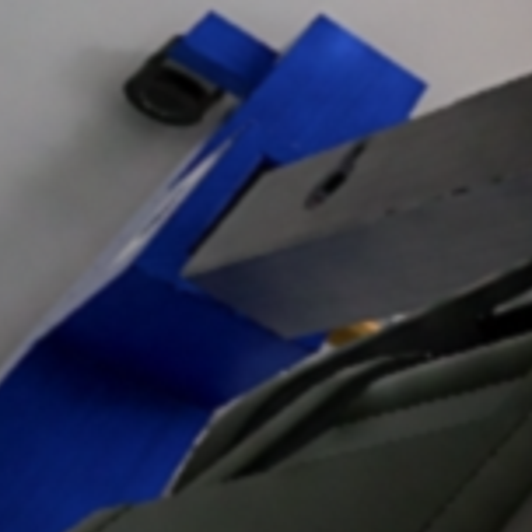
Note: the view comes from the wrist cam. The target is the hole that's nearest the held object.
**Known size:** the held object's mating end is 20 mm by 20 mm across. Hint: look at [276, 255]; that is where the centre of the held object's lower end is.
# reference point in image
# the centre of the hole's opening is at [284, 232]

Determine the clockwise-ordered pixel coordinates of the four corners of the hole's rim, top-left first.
[262, 156], [367, 215], [306, 312], [185, 253]
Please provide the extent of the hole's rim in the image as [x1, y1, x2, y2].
[185, 156, 367, 312]
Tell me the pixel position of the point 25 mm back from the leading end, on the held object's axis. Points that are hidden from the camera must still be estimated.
[365, 229]
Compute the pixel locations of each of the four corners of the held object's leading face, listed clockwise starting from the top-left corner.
[264, 170], [362, 237], [288, 342], [173, 276]
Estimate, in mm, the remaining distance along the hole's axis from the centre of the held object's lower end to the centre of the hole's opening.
13.0 mm
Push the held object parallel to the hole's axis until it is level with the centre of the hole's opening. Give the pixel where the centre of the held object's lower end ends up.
[239, 280]
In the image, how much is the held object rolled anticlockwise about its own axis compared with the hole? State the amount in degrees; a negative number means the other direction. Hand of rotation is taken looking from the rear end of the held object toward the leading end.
-1
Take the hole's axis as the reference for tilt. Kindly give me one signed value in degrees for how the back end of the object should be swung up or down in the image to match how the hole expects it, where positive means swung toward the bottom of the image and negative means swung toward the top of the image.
-7°
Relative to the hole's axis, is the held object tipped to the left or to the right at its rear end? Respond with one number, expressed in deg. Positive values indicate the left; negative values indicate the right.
-8
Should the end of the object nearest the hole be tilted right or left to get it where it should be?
right
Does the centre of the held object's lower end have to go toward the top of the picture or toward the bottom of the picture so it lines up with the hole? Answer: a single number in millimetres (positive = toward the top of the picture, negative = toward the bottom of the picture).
10.6
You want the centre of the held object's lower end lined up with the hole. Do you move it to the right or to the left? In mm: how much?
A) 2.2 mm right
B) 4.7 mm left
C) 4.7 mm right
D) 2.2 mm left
A
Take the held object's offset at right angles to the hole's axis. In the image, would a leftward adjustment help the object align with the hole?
No
